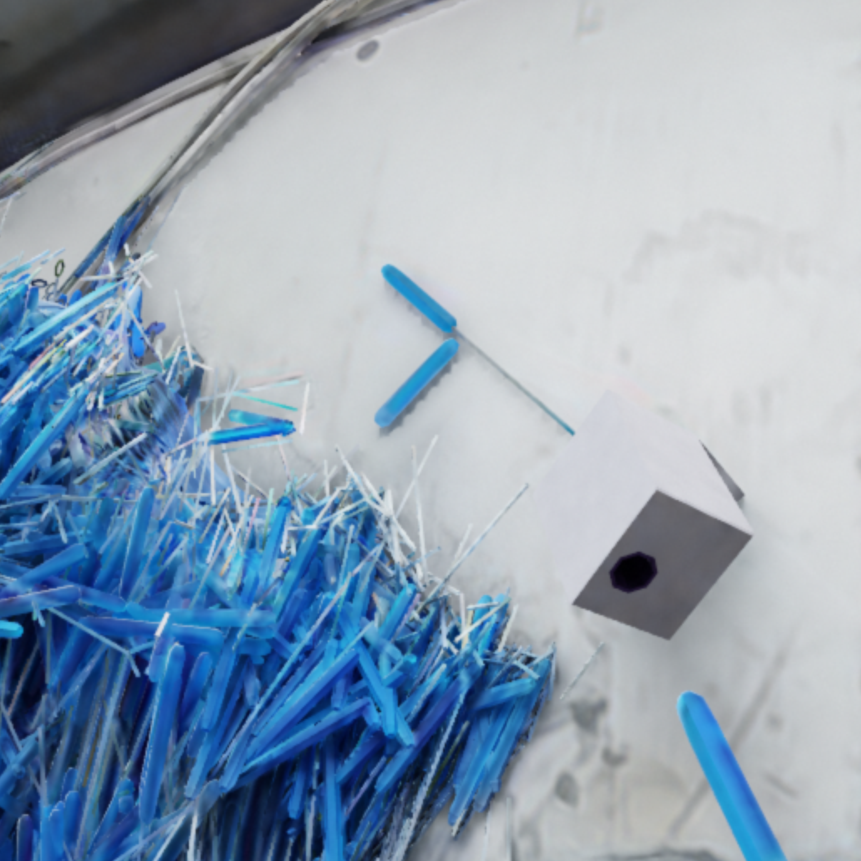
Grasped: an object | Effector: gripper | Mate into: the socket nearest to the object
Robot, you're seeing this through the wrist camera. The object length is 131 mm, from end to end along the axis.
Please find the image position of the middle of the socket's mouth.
[633, 572]
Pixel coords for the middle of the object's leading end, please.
[686, 696]
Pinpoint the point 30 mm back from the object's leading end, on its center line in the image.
[745, 817]
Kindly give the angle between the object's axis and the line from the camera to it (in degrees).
48 degrees
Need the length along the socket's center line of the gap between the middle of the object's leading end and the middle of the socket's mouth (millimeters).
30 mm
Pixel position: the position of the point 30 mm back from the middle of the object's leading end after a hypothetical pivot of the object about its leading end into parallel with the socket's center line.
[741, 818]
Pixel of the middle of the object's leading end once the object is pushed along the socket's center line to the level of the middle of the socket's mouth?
[642, 597]
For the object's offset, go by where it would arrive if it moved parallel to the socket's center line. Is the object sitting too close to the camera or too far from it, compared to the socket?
Too far
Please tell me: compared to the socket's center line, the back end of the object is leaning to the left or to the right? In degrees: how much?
right, 1 degree
